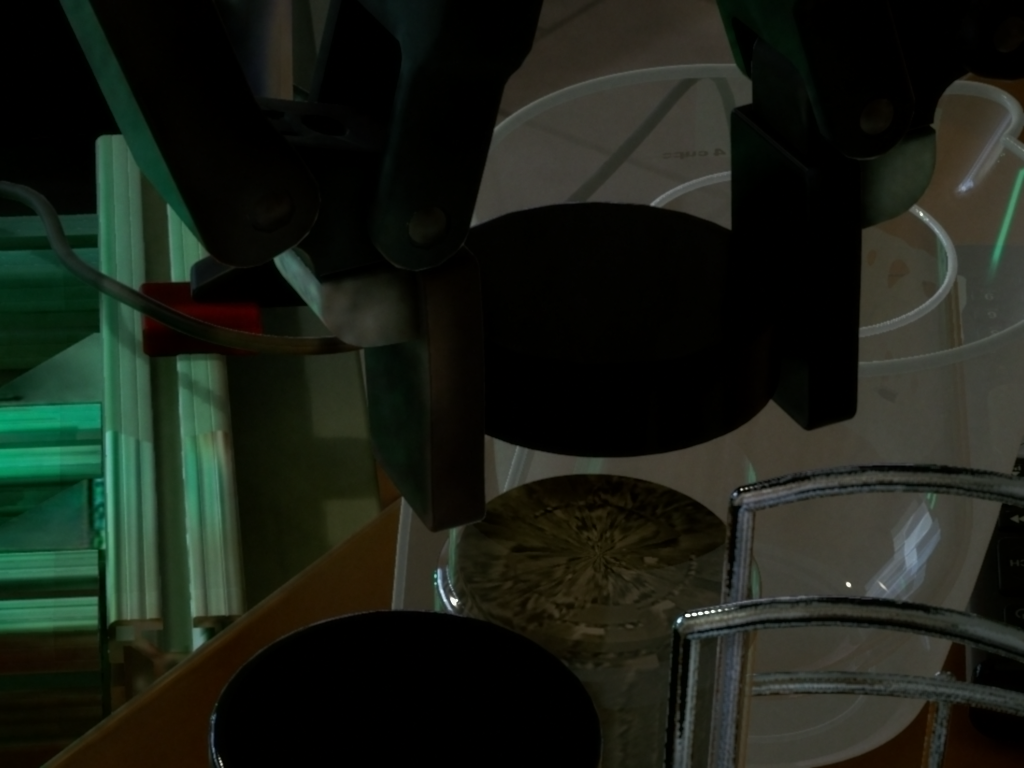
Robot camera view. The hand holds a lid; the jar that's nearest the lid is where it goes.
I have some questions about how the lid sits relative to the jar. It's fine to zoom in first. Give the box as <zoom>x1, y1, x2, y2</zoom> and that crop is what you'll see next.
<zoom>350, 170, 890, 710</zoom>
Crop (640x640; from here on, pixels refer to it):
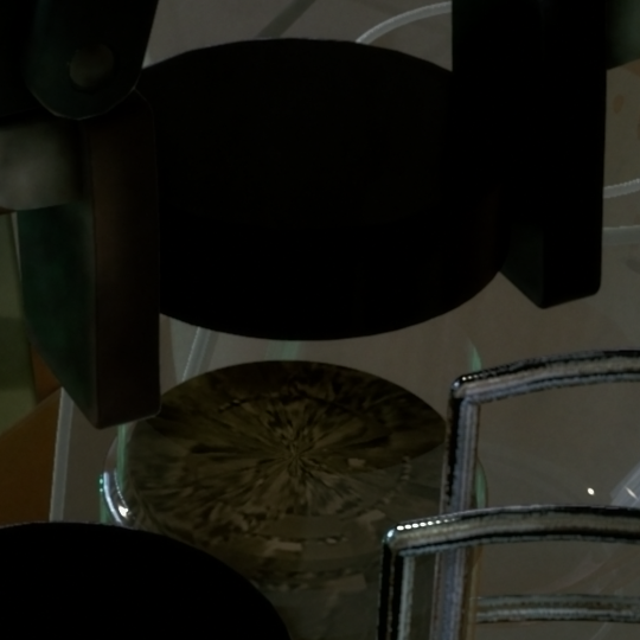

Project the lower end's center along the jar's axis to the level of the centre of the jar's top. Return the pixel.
(284, 446)

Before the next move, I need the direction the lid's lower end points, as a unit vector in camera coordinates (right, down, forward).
[-0.01, 0.87, 0.50]

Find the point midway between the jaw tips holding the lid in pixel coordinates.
(319, 333)

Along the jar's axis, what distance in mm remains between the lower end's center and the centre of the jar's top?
28.2 mm

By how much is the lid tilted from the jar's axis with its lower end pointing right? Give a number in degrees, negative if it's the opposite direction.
1

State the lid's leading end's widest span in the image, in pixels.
424 px

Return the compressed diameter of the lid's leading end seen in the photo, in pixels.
209 px

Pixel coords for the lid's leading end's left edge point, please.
(84, 225)

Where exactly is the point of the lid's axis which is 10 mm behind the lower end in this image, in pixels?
(298, 149)

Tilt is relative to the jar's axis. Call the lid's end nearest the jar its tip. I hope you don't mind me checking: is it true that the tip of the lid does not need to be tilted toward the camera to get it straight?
Yes

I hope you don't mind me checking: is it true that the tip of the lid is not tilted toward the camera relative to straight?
No

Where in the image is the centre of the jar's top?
(295, 456)

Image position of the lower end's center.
(296, 232)

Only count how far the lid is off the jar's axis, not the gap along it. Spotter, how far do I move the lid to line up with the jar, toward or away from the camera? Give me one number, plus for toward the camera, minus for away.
+1.6 mm

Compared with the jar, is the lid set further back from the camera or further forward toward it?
Further back

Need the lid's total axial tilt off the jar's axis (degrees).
4°
